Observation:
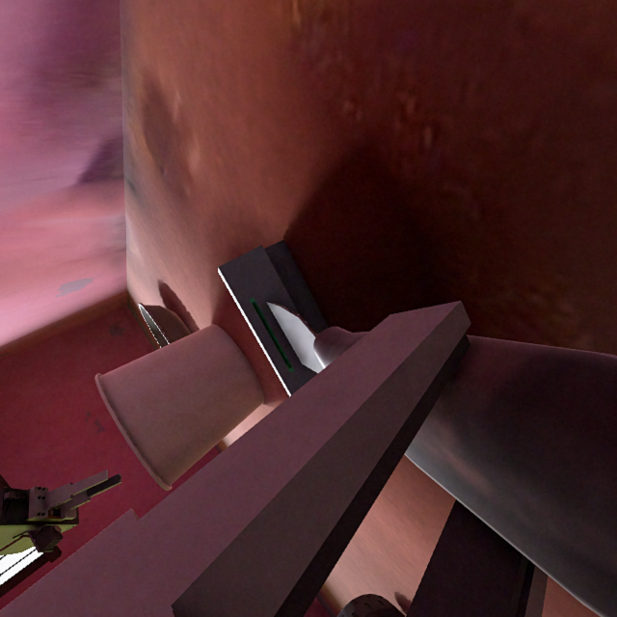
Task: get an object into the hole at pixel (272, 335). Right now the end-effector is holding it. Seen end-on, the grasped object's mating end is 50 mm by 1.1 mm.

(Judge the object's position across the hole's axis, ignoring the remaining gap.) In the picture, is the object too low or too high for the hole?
It's too high in the picture.
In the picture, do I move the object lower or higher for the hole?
Move it lower in the picture.
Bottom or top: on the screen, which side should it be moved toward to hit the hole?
bottom
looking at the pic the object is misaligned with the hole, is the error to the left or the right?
to the right
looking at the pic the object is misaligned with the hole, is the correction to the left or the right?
to the left
